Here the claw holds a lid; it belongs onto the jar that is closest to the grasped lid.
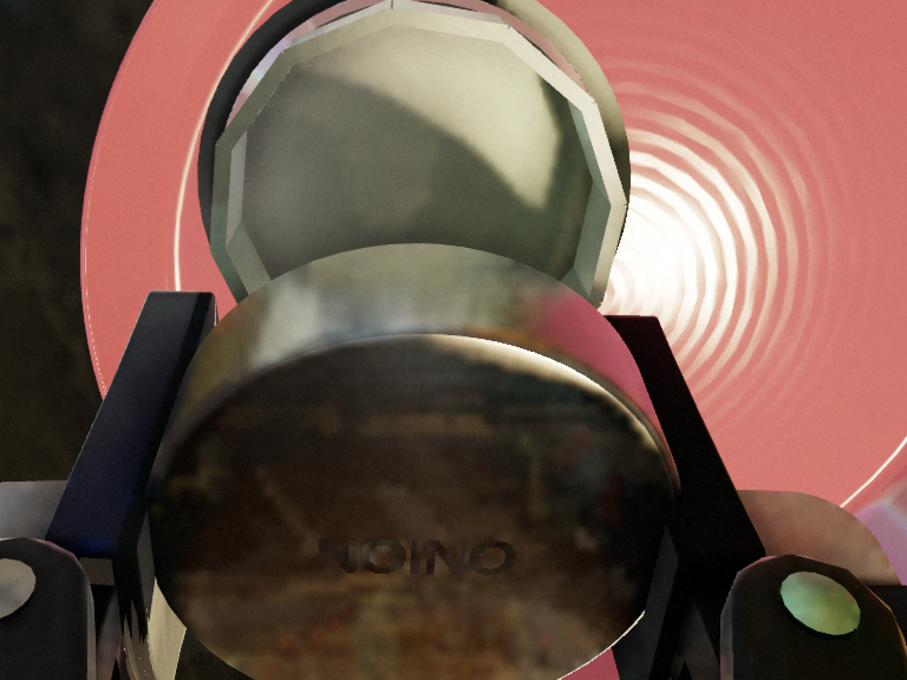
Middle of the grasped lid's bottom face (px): (414, 452)
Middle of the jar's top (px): (419, 228)
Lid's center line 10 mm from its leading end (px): (416, 530)
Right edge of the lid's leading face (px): (648, 443)
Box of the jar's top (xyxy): [208, 7, 623, 408]
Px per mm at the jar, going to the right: 11.1
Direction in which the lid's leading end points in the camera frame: [-0.05, -0.55, 0.84]
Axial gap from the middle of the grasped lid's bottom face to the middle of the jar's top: 7 mm
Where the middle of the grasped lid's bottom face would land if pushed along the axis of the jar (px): (414, 417)
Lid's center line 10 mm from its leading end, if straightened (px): (416, 516)

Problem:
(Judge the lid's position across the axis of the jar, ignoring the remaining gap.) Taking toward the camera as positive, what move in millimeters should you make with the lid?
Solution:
19 mm

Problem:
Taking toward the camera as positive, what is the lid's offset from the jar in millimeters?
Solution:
-19 mm

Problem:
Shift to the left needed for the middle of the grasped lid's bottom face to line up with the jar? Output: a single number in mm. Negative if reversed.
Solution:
-1

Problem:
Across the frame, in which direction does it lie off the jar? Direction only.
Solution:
left

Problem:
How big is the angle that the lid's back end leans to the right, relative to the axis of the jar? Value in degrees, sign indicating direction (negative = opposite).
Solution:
0

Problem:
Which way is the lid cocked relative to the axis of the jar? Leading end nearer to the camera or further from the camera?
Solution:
Nearer

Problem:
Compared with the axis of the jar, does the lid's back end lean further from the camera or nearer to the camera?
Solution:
Further
